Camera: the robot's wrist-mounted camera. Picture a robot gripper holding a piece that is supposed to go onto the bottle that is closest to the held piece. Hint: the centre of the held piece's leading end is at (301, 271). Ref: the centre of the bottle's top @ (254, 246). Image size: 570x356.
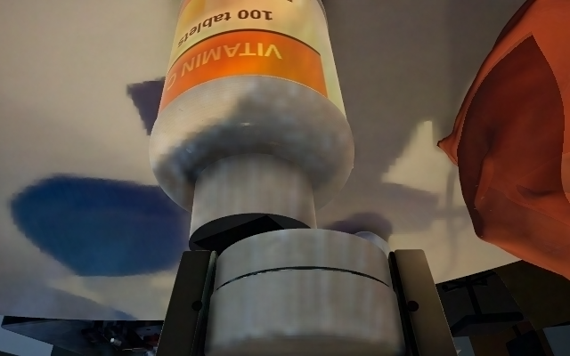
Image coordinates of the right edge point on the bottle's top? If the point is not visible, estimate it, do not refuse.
(318, 243)
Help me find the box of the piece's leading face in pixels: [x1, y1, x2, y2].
[216, 228, 387, 300]
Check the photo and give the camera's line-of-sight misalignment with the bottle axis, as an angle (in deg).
63 deg
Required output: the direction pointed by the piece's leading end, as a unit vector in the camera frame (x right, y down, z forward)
[0.00, -0.79, 0.61]
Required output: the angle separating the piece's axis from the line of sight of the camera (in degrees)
66 deg
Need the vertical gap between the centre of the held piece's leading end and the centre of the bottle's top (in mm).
8 mm
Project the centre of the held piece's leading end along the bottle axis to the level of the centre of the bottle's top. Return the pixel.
(299, 240)
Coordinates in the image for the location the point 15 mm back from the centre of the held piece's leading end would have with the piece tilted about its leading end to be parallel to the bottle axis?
(307, 341)
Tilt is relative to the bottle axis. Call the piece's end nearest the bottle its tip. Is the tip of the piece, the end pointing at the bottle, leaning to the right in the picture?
Yes
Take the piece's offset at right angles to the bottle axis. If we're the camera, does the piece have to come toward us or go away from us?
away from us
